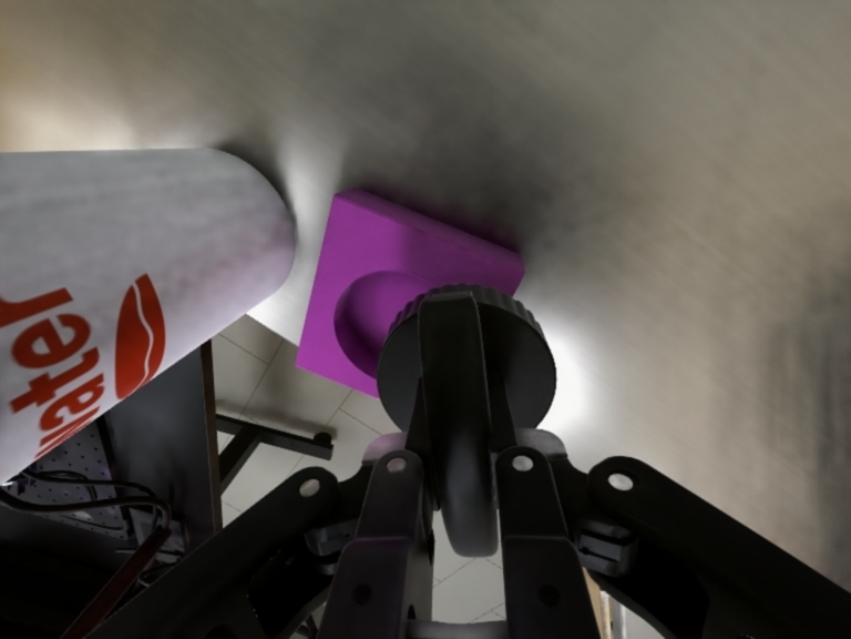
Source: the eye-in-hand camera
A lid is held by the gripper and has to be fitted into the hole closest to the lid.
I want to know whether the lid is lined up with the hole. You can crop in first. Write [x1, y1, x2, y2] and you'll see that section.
[280, 129, 790, 639]
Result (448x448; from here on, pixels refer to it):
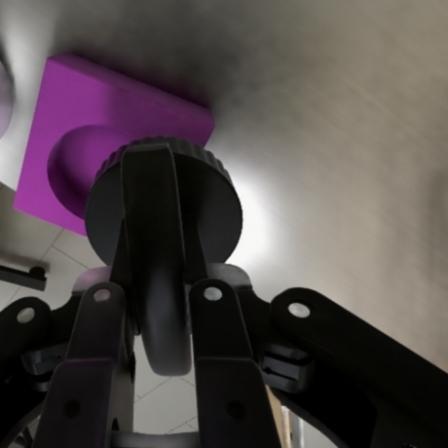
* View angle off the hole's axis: 31°
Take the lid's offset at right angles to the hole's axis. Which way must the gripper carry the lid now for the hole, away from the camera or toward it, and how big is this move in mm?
Away from the camera, 18.1 mm.
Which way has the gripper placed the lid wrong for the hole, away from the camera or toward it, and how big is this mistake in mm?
Toward the camera, 18.1 mm.
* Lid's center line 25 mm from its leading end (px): [161, 230]
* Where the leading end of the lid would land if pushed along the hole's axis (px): [164, 170]
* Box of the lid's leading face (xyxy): [91, 135, 233, 259]
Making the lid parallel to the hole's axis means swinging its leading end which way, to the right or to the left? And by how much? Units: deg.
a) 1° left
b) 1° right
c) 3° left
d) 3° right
d
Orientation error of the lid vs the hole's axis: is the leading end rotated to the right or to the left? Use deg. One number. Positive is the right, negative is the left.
-3
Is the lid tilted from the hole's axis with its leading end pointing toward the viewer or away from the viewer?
Away
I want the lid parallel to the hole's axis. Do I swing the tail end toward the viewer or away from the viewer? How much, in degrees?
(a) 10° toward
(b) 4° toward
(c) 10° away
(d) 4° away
d
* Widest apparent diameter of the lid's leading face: 142 px
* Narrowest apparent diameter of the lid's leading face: 124 px
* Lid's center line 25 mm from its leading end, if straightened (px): [157, 233]
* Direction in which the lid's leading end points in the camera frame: [0.09, -0.38, 0.92]
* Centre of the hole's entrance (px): [101, 178]
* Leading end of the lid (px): [161, 202]
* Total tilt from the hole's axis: 5°
